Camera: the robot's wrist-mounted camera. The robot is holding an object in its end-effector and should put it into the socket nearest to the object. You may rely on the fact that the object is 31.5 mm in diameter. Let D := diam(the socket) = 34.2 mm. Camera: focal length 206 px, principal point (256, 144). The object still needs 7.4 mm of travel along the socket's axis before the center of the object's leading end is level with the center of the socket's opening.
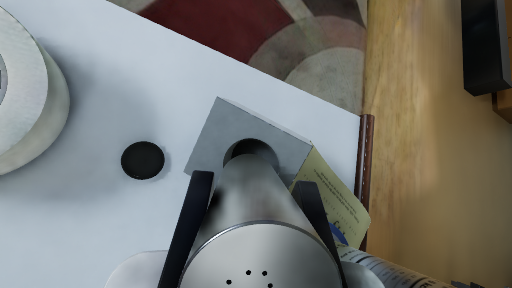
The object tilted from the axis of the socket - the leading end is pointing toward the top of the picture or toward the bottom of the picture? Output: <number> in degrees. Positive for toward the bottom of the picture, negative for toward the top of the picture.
1
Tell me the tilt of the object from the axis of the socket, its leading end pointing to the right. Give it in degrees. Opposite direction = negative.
-14
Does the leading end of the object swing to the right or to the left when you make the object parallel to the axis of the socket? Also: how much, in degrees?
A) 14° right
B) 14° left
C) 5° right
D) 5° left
A
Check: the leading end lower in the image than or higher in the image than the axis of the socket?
lower
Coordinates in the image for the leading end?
(248, 181)
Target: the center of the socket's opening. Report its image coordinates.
(250, 166)
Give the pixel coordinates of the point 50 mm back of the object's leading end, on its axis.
(253, 226)
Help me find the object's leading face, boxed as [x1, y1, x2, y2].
[219, 153, 276, 208]
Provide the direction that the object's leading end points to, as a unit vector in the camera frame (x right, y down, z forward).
[-0.07, -0.11, 0.99]
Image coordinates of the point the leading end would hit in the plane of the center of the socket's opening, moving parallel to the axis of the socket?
(250, 177)
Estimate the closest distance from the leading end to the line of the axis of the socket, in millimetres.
6.6 mm
